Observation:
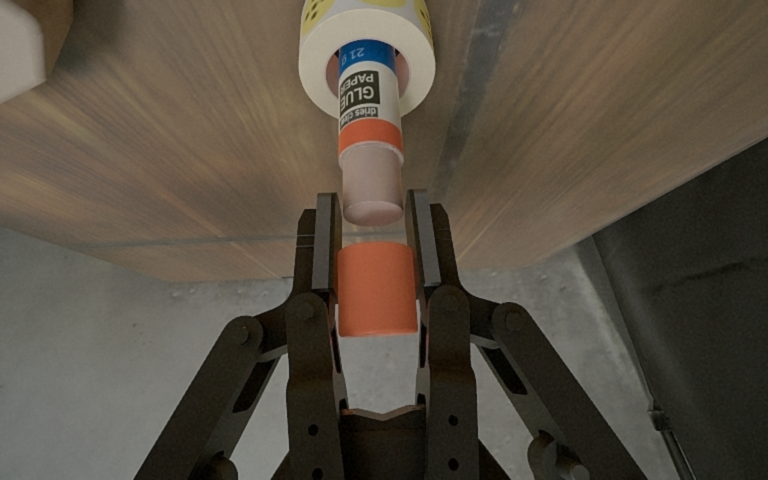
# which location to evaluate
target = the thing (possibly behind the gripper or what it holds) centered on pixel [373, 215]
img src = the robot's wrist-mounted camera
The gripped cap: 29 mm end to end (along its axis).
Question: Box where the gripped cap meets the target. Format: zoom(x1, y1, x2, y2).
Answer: zoom(300, 180, 510, 390)
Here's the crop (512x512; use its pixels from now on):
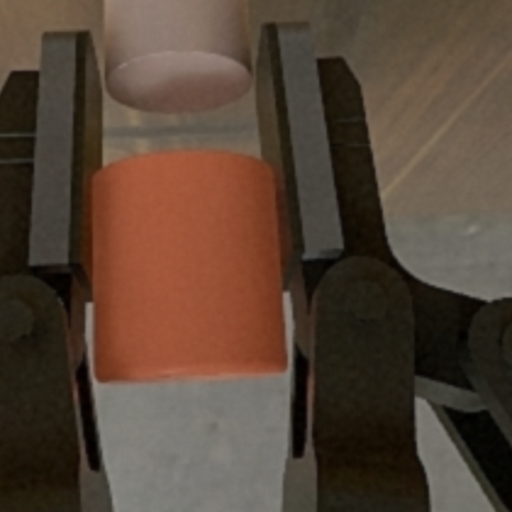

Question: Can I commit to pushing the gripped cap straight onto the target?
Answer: Not yet. Move the gripped cap 3.1 mm away from the viewer. Then guide it straight on.
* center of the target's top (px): (179, 86)
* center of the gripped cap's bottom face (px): (183, 178)
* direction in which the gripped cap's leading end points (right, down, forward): [-0.05, -0.94, 0.32]
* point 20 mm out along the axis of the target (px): (184, 206)
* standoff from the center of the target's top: 16.5 mm
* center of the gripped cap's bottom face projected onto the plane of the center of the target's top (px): (179, 78)
